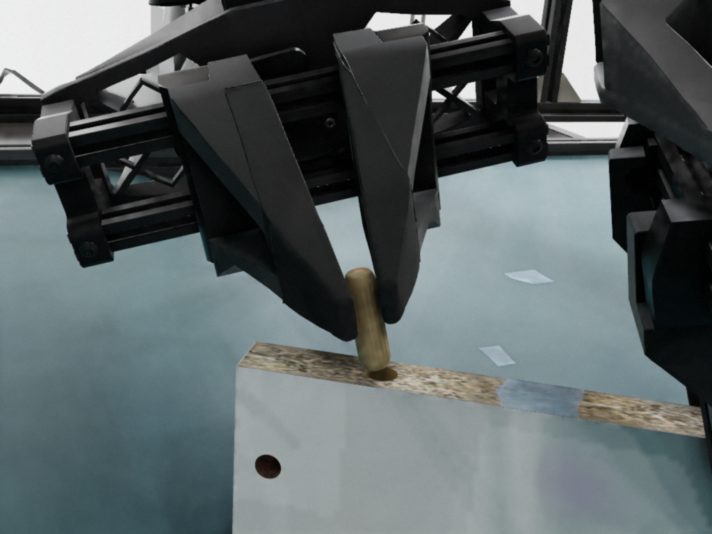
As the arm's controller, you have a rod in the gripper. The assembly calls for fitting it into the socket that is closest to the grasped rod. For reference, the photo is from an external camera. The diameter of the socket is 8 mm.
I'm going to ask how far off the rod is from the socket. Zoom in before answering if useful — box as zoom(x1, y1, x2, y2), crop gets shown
zoom(300, 220, 480, 400)
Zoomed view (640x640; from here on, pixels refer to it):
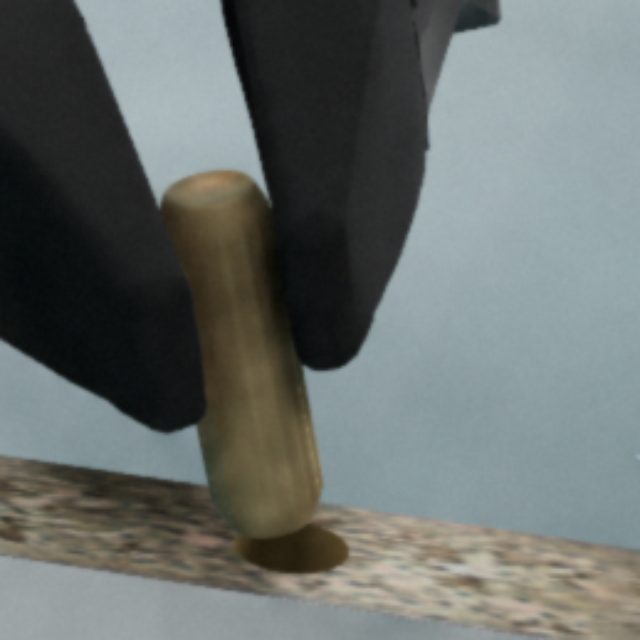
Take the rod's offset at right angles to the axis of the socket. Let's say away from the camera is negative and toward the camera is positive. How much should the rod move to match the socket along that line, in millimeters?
-2.1 mm
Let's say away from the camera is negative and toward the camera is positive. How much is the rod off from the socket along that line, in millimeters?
+2.1 mm
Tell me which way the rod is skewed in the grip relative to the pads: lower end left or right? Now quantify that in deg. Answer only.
0°
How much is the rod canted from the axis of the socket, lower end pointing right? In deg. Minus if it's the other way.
15
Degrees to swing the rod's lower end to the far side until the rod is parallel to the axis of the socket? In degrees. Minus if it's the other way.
-3
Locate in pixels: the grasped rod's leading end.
[273, 517]
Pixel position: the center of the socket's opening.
[291, 548]
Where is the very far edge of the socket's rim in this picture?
[293, 522]
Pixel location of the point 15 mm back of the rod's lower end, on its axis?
[234, 320]
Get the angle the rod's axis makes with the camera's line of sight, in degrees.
62
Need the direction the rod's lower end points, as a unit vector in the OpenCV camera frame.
[0.18, 0.91, 0.37]
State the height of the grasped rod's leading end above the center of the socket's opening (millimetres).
3.2
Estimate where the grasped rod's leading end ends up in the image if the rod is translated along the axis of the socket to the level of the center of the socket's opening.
[269, 559]
